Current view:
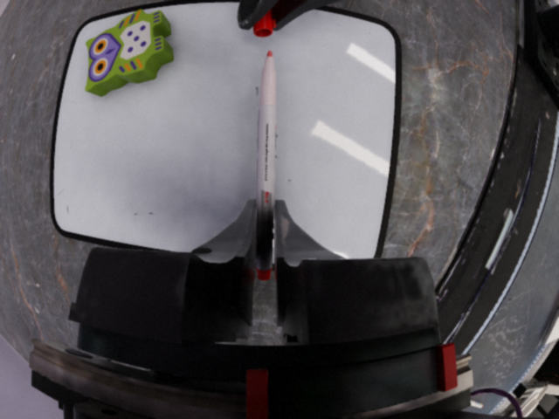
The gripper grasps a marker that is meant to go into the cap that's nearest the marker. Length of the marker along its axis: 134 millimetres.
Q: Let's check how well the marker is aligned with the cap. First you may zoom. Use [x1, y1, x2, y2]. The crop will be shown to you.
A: [230, 10, 330, 110]
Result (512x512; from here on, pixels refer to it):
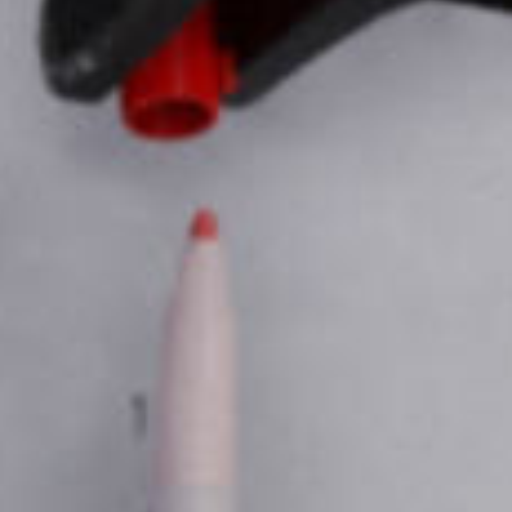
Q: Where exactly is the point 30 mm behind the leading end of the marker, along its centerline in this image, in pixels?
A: (194, 468)
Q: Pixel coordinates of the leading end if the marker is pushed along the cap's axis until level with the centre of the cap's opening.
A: (199, 133)
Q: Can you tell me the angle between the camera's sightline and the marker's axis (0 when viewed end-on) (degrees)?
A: 68°
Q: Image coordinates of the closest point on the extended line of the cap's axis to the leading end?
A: (177, 197)
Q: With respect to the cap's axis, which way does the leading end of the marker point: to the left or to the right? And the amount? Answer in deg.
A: right, 6°
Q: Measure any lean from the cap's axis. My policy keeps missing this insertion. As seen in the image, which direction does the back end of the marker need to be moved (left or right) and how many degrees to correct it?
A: Right, 6 degrees
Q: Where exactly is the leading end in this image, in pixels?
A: (205, 210)
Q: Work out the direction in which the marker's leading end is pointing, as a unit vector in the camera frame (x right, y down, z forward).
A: [0.03, -0.97, -0.25]
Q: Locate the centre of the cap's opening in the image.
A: (171, 118)
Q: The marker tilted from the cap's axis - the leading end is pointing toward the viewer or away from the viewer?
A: toward
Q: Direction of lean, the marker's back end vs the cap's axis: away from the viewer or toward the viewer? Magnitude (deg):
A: away, 4°
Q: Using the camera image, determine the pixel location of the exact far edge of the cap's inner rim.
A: (173, 137)
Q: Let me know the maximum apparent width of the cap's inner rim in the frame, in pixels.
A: 83 px
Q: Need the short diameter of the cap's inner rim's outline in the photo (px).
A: 39 px
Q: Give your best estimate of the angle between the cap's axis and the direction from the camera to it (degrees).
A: 59°
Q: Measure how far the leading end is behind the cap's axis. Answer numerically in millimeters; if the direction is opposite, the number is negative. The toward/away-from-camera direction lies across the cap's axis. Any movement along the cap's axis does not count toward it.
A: 4.0
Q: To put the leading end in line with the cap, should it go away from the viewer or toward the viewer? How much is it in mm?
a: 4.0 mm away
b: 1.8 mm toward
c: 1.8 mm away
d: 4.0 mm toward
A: d
